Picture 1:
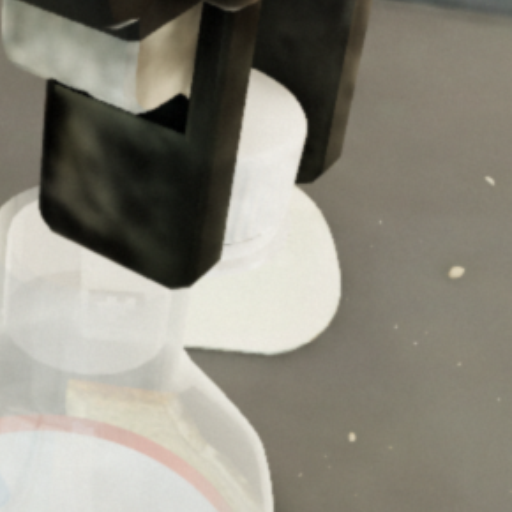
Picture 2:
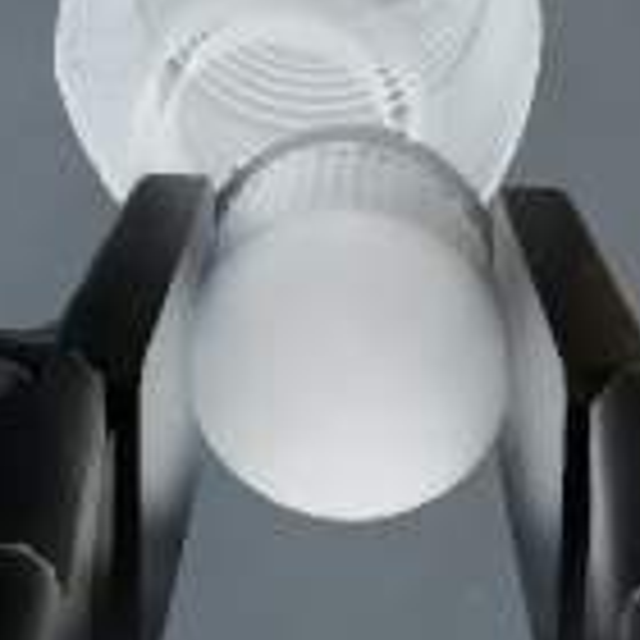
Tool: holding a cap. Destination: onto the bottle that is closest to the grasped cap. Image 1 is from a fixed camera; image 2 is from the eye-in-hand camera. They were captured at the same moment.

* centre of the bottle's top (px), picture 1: (93, 238)
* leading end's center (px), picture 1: (180, 211)
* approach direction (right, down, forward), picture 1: [-0.02, 0.83, 0.55]
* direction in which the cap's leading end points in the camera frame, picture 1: [-0.05, 0.82, 0.57]
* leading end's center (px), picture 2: (348, 271)
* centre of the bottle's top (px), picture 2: (273, 161)
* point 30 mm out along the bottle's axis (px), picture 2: (246, 304)
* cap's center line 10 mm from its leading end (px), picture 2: (347, 327)
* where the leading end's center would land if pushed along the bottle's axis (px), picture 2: (348, 250)
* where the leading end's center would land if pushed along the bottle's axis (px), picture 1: (176, 240)
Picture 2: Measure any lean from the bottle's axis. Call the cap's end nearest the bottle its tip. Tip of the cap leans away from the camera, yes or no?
No
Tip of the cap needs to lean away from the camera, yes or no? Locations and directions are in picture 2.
Yes
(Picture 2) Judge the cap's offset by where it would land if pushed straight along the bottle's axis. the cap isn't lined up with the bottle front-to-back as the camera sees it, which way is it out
back, away from the camera
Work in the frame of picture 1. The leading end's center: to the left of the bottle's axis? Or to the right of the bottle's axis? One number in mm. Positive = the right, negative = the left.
10
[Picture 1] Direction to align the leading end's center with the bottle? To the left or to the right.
left
